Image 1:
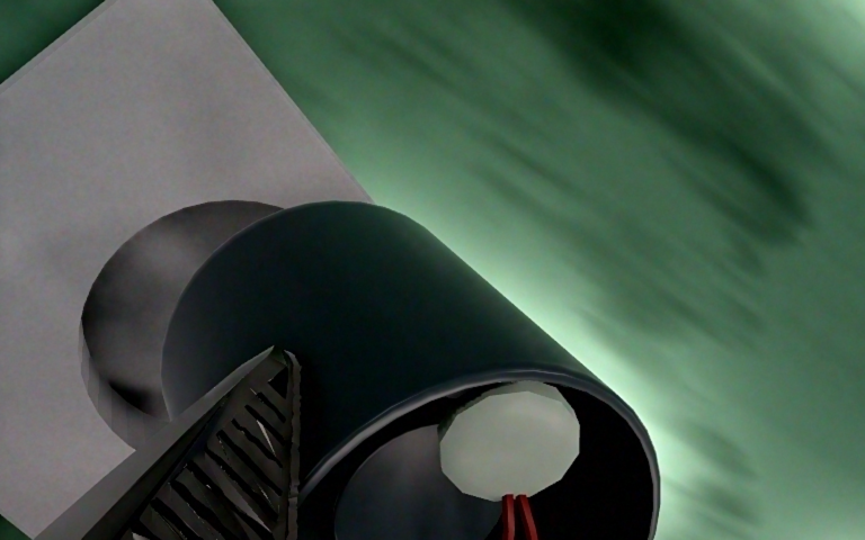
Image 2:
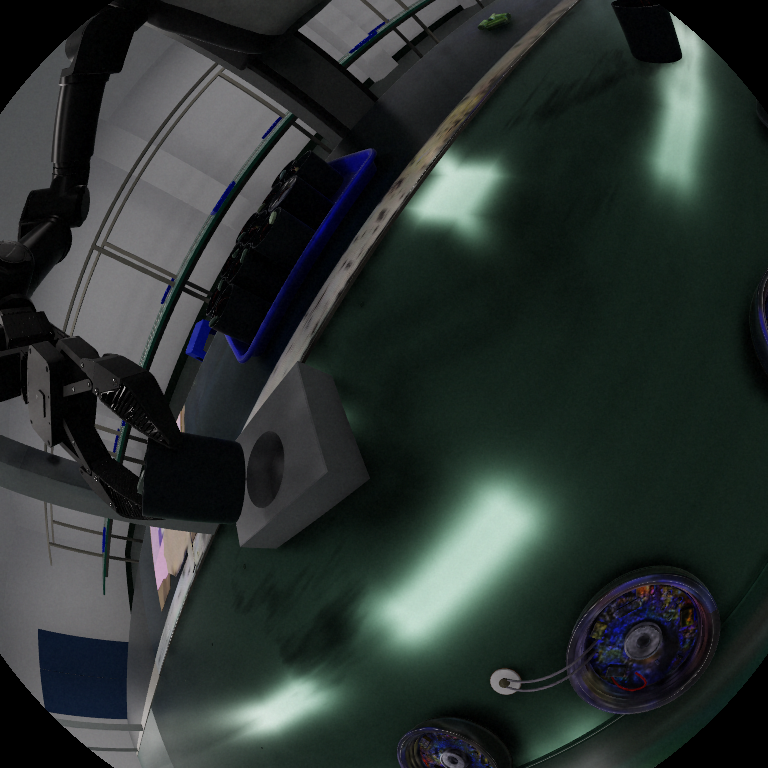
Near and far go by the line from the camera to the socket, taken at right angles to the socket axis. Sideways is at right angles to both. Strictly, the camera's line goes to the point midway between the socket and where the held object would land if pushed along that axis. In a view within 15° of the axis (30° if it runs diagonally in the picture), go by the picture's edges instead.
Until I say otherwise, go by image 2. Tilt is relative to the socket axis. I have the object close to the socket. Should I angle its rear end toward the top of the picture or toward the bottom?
Top
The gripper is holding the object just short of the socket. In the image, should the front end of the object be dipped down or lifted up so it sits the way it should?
down
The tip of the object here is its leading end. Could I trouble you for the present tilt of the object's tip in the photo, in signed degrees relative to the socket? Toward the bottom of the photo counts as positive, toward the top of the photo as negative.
-4°
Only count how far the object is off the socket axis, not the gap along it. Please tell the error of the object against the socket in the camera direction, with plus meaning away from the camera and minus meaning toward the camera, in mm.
-6 mm
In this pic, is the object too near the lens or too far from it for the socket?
Too near
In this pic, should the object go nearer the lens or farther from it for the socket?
Farther
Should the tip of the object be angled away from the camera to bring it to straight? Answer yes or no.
yes
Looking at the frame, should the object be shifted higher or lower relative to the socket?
Higher
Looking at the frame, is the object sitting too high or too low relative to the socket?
Too low
